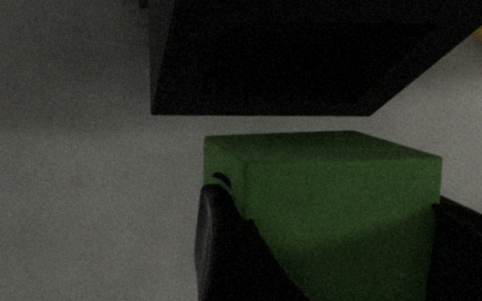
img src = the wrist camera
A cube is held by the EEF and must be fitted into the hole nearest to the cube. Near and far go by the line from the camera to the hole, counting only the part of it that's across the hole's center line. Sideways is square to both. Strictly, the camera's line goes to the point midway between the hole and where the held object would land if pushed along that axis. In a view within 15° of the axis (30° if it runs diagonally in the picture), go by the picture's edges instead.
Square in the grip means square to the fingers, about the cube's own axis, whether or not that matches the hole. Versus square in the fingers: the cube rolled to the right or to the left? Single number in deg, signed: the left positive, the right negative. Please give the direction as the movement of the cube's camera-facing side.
+0.3

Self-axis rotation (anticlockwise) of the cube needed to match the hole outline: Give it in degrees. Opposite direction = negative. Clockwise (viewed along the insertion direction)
+1.5

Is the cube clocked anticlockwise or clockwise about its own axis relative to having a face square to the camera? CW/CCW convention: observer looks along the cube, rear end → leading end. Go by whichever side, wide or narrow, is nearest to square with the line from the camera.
clockwise

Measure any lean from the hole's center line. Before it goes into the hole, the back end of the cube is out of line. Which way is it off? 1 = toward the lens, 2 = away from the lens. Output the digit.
2

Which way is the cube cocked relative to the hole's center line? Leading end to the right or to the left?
right

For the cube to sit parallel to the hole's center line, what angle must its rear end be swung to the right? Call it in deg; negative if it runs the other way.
+7.6

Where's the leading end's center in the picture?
(307, 143)

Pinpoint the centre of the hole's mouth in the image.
(300, 68)

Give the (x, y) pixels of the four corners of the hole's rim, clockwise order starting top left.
(226, 21), (441, 22), (354, 102), (195, 101)

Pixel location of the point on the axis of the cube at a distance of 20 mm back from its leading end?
(305, 239)

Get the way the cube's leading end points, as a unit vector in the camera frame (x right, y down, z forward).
[-0.03, -0.99, -0.13]

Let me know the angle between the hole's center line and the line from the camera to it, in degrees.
65.5

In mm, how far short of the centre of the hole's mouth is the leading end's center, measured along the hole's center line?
16 mm

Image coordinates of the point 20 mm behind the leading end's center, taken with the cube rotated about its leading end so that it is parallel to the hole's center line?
(320, 243)

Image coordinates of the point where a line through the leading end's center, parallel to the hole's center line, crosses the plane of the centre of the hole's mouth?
(298, 69)

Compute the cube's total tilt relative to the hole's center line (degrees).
27.2
